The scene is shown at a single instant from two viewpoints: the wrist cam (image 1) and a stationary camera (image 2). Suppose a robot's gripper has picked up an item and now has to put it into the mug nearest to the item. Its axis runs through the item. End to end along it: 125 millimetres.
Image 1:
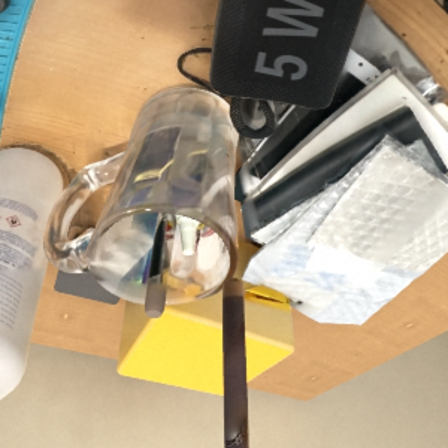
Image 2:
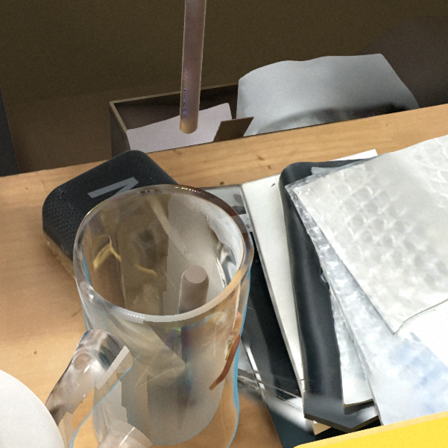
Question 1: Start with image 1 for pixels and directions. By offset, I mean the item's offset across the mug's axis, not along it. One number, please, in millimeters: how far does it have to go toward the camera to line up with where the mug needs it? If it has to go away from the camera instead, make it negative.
-23.5 mm
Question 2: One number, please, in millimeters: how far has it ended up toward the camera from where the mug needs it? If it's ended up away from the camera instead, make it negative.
+23.5 mm
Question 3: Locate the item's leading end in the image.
x=233, y=282
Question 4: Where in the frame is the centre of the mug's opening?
x=161, y=264
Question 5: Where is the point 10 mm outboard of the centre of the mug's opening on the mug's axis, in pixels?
x=159, y=280
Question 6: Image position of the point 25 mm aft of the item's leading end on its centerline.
x=233, y=338
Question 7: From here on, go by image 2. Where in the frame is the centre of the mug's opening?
x=163, y=249
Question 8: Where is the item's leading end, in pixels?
x=188, y=128
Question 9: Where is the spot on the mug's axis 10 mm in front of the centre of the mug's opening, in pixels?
x=163, y=233
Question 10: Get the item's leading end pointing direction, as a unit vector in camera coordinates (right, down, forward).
[-0.07, 0.58, 0.81]
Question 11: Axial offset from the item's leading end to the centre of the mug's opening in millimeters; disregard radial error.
29.3 mm
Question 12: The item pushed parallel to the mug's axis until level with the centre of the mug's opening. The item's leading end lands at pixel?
x=186, y=179
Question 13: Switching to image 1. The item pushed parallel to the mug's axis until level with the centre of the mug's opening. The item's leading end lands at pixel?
x=231, y=230
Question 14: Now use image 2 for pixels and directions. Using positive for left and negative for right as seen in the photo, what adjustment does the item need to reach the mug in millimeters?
+8.5 mm
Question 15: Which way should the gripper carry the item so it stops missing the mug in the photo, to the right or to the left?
It should carry it to the left.
